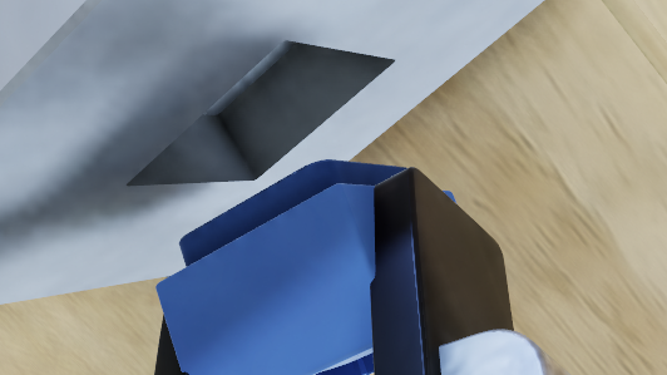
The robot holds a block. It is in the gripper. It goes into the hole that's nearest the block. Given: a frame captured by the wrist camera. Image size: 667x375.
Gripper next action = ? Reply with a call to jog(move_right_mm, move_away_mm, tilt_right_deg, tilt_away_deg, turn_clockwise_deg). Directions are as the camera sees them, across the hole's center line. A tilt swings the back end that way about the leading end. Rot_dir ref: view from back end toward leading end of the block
jog(2.6, 4.2, 10, -1, 0)
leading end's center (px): x=297, y=203
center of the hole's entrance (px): x=267, y=119
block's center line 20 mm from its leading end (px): x=348, y=340
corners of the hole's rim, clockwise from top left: x=124, y=186, x=283, y=39, x=397, y=59, x=255, y=180
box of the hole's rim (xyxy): [124, 39, 397, 186]
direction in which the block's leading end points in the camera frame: [-0.35, -0.88, 0.33]
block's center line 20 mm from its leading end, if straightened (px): x=372, y=328
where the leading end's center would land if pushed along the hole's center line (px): x=247, y=120
